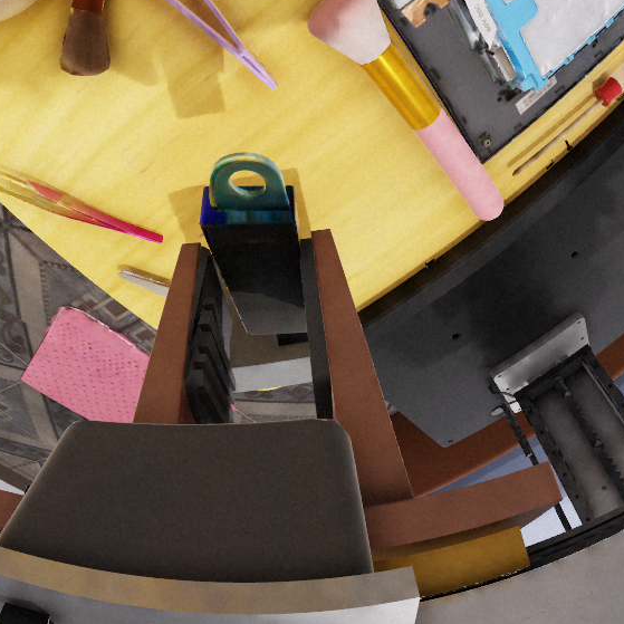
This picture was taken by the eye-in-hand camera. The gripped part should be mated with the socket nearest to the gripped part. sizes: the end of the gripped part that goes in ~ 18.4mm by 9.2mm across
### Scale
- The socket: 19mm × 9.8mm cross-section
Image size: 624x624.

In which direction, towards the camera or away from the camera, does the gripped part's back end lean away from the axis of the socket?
away
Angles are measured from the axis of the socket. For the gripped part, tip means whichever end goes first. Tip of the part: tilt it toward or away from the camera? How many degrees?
Away, 3°
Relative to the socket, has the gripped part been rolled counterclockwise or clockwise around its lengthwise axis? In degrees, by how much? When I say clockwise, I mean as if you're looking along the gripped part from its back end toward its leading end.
clockwise, 7°
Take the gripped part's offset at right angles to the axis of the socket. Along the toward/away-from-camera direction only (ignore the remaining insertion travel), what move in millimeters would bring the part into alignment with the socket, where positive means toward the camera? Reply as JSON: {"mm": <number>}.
{"mm": -7}
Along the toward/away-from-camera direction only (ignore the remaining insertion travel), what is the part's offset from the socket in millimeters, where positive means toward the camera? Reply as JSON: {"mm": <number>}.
{"mm": 7}
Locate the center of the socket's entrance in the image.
(300, 329)
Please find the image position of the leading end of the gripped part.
(279, 320)
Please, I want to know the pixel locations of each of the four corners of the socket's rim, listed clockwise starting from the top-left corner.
(271, 321), (324, 312), (329, 337), (275, 346)
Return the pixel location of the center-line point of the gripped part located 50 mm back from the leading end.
(254, 215)
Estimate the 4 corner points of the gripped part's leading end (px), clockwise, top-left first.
(248, 307), (309, 304), (311, 332), (247, 336)
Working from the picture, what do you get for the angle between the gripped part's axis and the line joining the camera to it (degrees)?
25°
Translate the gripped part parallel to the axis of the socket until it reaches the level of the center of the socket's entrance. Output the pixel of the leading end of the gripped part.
(287, 351)
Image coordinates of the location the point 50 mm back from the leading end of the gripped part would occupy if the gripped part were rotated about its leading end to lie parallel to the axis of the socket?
(253, 227)
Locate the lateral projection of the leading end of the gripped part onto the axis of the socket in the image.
(294, 295)
